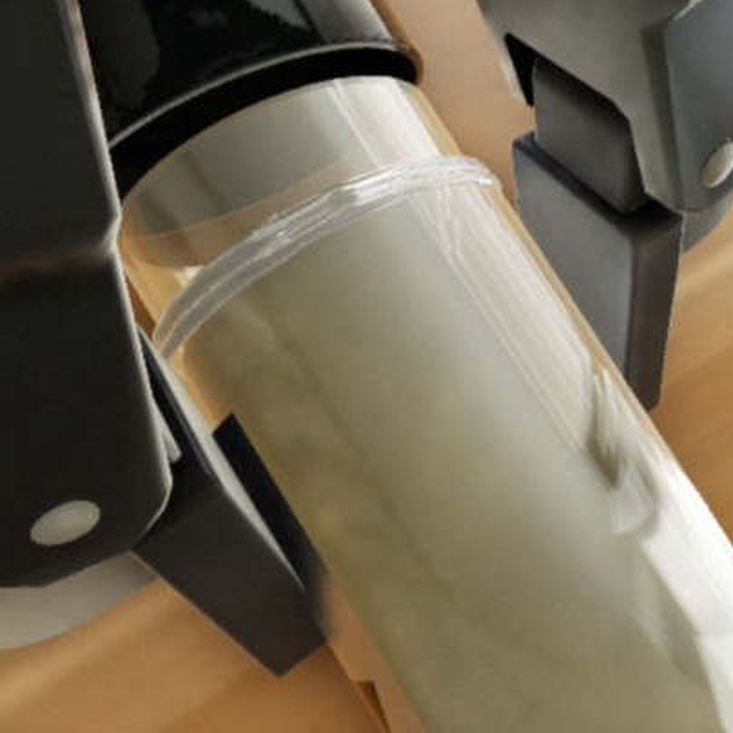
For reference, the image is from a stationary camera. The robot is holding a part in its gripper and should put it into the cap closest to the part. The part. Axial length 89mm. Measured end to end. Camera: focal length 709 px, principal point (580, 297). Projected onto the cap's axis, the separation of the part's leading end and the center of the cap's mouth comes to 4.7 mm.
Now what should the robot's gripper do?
Swing the part's rear end 8° away from the camera, pivoting on its leading end. Then push it straight in.

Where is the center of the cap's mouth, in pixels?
(259, 150)

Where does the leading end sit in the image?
(286, 182)

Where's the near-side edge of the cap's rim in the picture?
(218, 83)

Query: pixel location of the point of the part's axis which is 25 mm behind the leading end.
(396, 356)

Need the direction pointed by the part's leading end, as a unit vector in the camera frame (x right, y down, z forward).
[-0.55, -0.84, 0.06]

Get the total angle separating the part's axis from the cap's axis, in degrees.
8
